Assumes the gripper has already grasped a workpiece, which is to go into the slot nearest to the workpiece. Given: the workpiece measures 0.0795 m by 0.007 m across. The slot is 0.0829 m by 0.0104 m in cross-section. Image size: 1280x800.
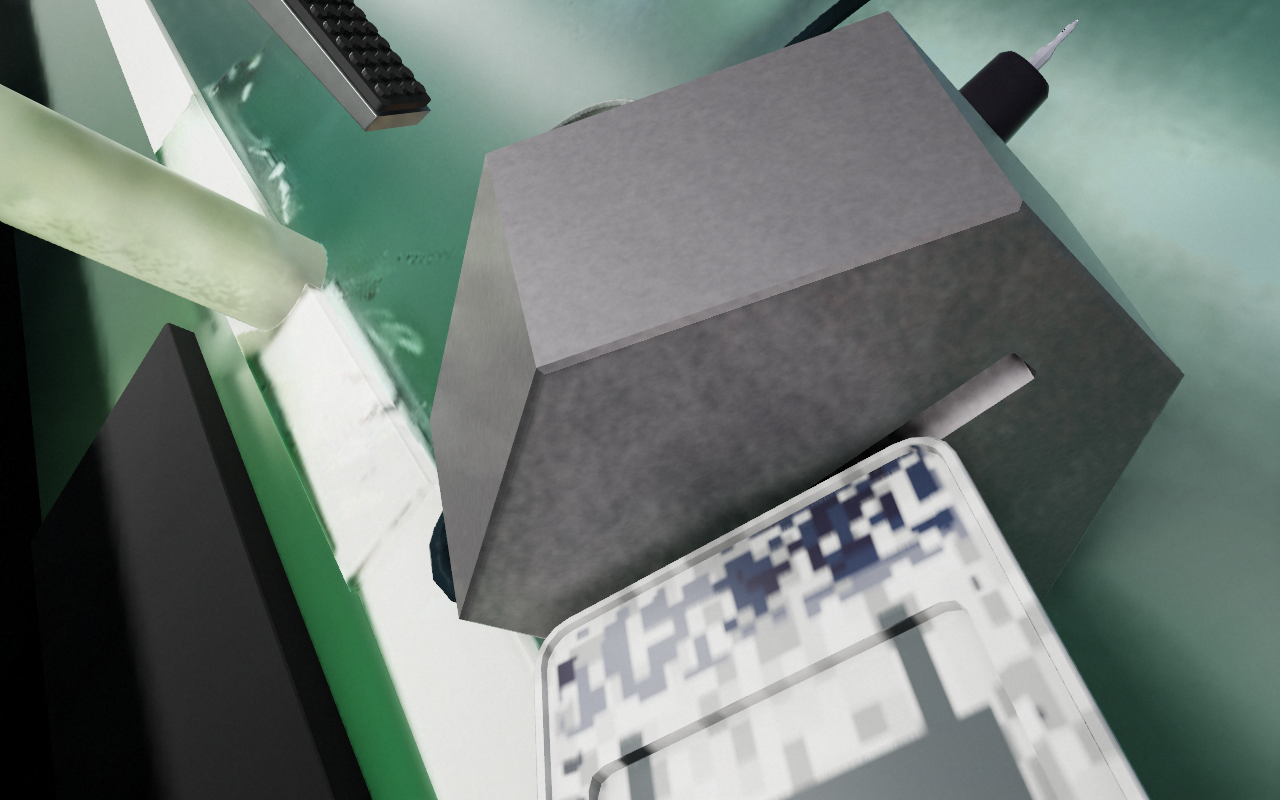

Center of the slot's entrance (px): (817, 501)
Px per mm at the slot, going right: 5.8
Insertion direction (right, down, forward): [-0.24, -0.76, 0.60]
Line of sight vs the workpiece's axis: 46°
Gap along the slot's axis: 4 mm
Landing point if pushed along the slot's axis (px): (726, 527)

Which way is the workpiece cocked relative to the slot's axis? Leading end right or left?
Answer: Right

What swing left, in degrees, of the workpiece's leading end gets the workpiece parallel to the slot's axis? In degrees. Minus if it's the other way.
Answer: +3

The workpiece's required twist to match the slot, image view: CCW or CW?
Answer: CCW

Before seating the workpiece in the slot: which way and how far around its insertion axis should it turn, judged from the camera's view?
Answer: counterclockwise 13°

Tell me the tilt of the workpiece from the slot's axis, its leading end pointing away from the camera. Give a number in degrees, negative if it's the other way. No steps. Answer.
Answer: +17

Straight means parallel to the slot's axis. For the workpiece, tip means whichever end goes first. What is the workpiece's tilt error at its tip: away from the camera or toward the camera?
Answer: The tip is off by 17° away from the camera.
